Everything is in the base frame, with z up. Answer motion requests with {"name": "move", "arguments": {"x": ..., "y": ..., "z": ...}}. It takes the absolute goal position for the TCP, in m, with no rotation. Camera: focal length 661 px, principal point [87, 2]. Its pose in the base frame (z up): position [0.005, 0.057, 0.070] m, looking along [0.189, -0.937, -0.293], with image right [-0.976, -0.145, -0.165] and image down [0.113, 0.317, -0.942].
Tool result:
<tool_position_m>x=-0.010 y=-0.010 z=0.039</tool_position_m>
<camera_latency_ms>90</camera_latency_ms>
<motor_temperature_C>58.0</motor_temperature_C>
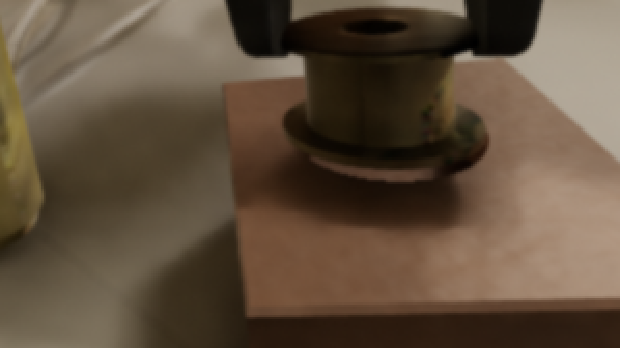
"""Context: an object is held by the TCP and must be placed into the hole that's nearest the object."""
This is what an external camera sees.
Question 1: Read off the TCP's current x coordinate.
-0.010
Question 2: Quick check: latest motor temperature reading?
58.0 C
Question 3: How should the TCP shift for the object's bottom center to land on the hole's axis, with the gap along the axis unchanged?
{"name": "move", "arguments": {"x": -0.013, "y": -0.019, "z": 0.039}}
